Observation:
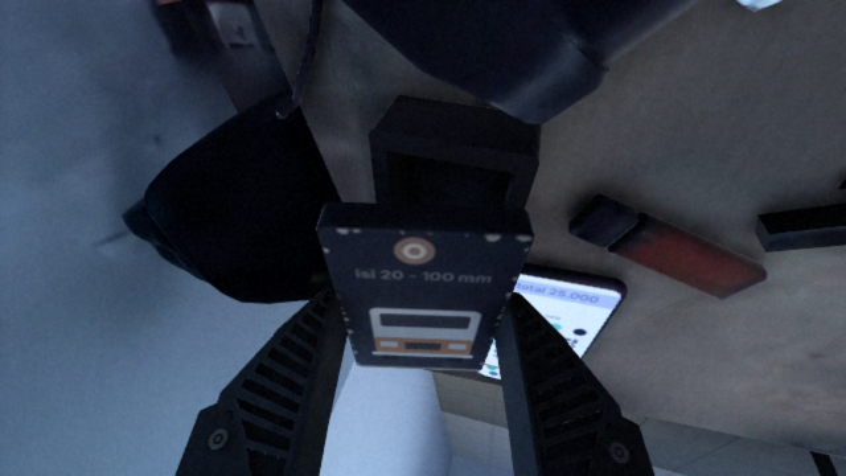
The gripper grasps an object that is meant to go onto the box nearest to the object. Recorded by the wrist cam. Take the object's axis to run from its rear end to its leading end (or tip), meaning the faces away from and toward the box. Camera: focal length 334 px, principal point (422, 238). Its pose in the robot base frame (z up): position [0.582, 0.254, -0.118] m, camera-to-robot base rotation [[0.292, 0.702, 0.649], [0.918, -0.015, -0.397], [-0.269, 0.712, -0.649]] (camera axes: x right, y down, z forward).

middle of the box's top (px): (441, 237)
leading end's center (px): (422, 297)
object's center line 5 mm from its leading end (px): (421, 308)
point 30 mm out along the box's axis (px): (423, 293)
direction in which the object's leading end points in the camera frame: [0.03, -0.73, 0.68]
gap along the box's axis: 30.2 mm
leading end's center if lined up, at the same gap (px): (423, 294)
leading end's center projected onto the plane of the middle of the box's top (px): (440, 241)
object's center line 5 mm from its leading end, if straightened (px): (418, 308)
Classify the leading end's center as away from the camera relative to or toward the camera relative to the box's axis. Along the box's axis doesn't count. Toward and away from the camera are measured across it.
away
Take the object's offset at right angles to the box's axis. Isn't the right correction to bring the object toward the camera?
Yes
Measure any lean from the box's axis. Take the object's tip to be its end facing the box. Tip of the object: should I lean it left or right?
Right.
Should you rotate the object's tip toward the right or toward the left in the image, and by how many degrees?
Toward the right, 14°
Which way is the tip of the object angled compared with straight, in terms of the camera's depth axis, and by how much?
Away from the camera, 3°
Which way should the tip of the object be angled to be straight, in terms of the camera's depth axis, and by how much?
Toward the camera, 3°
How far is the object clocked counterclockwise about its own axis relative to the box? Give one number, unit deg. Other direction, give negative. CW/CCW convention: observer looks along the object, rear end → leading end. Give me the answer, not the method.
0
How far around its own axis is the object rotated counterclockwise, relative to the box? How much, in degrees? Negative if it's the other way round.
0
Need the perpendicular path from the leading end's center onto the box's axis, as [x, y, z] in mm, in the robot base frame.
[-2.2, 1.3, 0.0]
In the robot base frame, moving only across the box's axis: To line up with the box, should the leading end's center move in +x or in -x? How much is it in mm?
-x, 2.2 mm
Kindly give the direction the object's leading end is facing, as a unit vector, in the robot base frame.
[-0.07, -0.23, -0.97]
